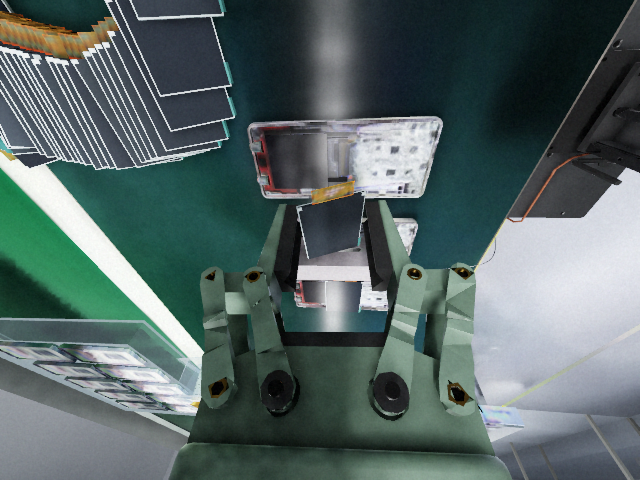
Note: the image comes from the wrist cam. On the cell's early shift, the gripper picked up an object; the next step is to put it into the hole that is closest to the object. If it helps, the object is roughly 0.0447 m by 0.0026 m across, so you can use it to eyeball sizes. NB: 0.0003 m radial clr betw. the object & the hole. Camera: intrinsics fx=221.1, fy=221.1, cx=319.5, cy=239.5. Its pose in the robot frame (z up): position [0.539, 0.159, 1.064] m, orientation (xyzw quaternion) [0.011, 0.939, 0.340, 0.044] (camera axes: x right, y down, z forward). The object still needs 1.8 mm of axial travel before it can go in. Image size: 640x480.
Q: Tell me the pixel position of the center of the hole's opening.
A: (333, 249)
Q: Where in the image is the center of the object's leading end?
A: (334, 251)
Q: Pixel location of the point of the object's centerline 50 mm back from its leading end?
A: (332, 211)
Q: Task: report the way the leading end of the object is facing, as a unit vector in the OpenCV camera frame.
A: [0.08, 0.55, 0.83]
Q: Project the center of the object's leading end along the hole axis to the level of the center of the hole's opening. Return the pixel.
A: (334, 252)
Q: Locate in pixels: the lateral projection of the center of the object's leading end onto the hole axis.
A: (333, 248)
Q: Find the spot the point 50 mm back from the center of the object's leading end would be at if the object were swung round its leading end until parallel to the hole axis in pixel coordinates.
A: (332, 221)
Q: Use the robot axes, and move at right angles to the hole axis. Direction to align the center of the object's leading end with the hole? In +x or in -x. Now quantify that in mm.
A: +x, 0.8 mm
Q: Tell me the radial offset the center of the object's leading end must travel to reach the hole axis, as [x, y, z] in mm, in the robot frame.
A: [0.8, -1.0, -2.2]
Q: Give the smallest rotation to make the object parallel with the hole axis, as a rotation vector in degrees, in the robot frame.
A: [-9, 0, 0]
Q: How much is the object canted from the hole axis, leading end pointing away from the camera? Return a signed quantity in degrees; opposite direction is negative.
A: -9
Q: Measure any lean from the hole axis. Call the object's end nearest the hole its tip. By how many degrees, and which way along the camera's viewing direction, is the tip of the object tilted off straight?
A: 9° toward the camera
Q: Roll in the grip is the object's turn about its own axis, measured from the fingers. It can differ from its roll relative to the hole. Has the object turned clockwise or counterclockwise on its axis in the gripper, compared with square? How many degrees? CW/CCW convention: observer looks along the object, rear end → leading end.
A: counterclockwise, 16°
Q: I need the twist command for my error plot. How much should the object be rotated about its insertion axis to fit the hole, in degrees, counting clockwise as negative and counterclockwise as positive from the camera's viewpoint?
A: -18°
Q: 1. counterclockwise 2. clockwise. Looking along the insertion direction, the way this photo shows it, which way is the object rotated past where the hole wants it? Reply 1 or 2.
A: 1
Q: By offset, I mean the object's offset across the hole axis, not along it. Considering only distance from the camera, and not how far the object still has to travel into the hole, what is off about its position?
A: It is too close to the camera
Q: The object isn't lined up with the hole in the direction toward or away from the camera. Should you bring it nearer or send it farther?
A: Farther
